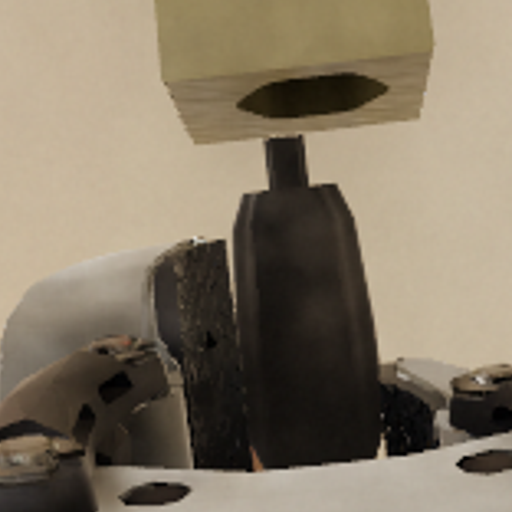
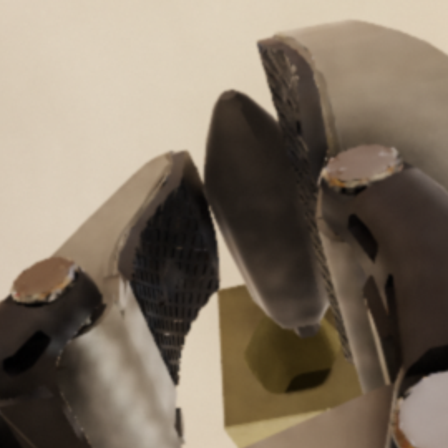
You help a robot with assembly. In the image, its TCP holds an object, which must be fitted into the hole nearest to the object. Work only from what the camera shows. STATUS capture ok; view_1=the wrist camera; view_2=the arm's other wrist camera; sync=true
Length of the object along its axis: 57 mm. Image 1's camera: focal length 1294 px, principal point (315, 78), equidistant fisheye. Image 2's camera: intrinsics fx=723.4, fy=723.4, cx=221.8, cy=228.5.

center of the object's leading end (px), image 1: (283, 137)
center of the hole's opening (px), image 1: (312, 97)
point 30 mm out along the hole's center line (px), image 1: (338, 314)
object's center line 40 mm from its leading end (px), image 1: (316, 425)
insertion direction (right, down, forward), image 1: [-0.11, -0.95, 0.29]
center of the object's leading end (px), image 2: (307, 328)
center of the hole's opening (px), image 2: (291, 348)
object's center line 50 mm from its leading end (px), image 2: (240, 130)
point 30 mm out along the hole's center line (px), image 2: (254, 271)
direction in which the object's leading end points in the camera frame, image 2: [0.30, 0.74, 0.60]
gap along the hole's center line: 4.7 mm
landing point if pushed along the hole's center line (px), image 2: (312, 338)
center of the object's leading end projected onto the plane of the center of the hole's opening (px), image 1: (279, 104)
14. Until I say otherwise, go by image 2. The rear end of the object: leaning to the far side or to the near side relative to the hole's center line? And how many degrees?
far side, 11 degrees
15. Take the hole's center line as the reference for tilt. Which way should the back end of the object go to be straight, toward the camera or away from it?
Toward the camera, by 11°.
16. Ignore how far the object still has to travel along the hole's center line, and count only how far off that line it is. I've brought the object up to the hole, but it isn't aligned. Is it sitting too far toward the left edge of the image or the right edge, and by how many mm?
The right edge, 4.9 mm
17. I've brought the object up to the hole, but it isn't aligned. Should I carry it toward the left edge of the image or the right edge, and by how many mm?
The left edge, 4.9 mm
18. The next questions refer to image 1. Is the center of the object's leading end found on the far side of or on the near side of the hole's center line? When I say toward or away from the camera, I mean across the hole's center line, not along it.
far side
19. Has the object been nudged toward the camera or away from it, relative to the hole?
Away from it
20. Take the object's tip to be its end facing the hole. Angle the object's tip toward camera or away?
away
